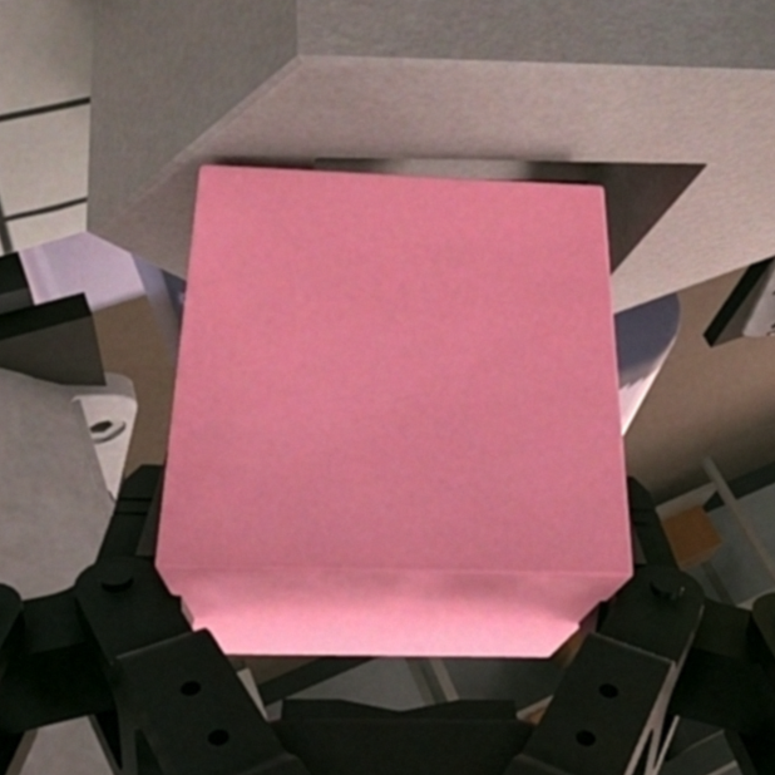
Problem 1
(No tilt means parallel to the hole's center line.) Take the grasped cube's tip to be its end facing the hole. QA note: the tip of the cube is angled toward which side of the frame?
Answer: Right
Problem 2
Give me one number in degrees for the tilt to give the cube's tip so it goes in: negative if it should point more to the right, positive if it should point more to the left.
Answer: +3°
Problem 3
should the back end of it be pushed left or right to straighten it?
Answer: right
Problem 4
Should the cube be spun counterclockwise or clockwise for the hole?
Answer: Clockwise
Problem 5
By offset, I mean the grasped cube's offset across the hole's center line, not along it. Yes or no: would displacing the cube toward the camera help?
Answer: No
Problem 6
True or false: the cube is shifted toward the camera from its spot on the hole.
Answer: True
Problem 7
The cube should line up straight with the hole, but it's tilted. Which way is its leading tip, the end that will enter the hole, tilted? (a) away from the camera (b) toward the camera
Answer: a
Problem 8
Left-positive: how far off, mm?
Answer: 18 mm
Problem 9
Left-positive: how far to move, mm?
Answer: -18 mm
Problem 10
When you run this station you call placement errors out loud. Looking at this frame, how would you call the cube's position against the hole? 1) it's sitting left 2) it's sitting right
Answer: 1
